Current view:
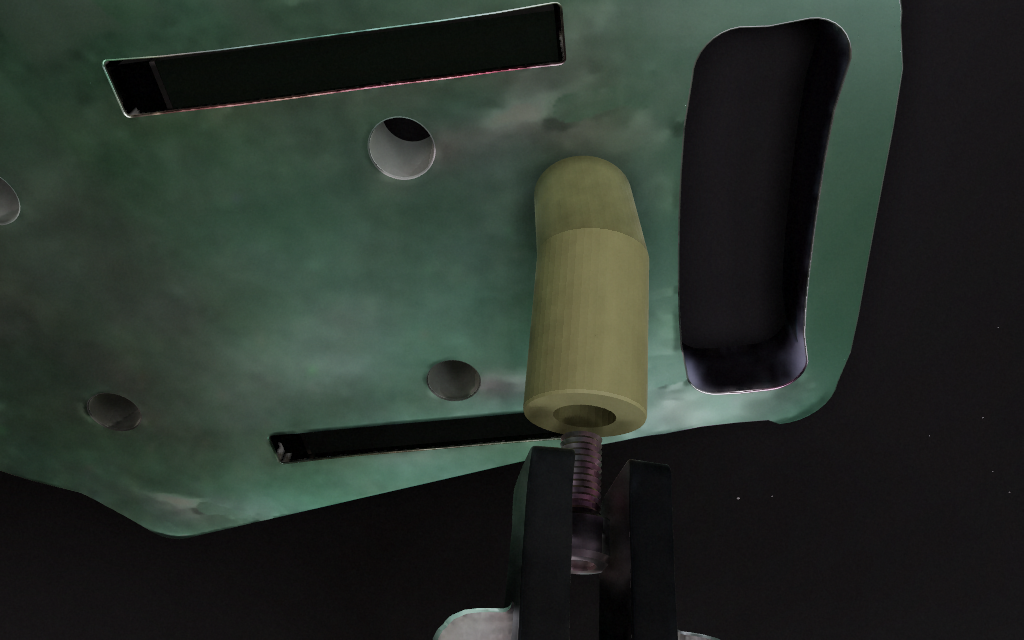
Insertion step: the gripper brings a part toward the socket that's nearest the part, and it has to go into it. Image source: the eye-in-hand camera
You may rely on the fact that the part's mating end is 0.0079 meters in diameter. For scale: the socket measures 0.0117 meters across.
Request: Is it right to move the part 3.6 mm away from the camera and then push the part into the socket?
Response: Not yet. That move goes the wrong way. Tilt the part's rear end 5.1 degrees away from the camera, pivoting on its leading end. Shift the part 3.6 mm toward the camera. Then guide it straight in.
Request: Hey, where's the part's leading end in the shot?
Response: (581, 439)
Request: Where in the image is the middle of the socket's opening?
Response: (584, 416)
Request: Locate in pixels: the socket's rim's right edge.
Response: (616, 418)
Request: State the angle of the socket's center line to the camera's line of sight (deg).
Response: 69.1 degrees
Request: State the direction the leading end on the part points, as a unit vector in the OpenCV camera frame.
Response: [0.08, -0.84, 0.54]
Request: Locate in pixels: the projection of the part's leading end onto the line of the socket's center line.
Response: (583, 433)
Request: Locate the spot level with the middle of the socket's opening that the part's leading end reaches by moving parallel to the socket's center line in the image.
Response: (582, 423)
